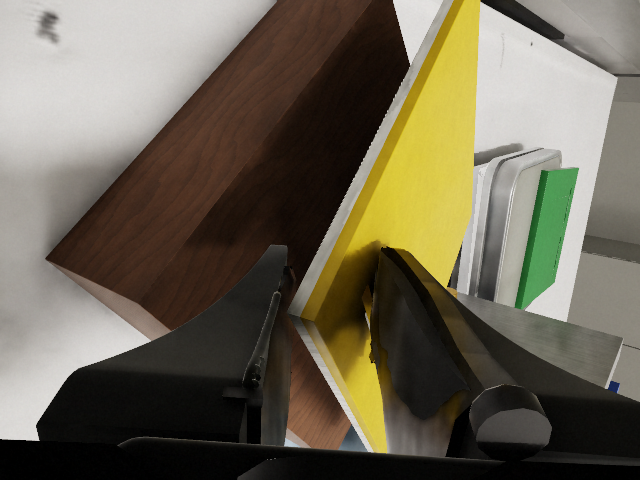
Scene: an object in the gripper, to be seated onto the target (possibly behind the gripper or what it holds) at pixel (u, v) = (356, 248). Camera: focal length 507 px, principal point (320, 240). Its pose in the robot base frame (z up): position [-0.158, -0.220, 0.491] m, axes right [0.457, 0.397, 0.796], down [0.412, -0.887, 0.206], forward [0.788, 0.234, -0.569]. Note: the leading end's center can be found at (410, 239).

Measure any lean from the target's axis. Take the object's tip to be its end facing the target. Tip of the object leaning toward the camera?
Yes

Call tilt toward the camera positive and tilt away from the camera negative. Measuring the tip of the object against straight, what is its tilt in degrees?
+11°

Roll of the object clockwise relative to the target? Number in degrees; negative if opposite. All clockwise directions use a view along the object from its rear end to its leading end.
0

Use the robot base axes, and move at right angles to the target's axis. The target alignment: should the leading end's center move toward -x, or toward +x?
+x

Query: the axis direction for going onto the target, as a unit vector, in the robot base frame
[0.00, 0.00, -1.00]

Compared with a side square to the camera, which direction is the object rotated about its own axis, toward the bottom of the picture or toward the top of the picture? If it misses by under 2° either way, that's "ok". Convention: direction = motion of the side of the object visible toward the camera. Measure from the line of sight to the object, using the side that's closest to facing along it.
up

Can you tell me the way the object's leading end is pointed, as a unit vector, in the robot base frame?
[-0.19, -0.06, -0.98]

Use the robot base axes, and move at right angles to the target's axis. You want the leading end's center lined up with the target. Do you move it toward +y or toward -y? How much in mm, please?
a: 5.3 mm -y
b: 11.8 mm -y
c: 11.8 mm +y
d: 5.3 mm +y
a

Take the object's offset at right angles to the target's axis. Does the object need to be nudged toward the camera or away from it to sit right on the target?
Away from it

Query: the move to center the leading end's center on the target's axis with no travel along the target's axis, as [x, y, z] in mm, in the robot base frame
[8.1, -5.3, 0.0]

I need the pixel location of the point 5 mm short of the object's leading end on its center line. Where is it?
(425, 243)

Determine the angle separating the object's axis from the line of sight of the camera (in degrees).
77°

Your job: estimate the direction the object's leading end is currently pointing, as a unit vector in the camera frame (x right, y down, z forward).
[-0.89, -0.22, 0.40]

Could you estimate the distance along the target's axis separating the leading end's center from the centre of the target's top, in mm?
23.2 mm

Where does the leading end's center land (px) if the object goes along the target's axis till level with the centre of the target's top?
(353, 226)
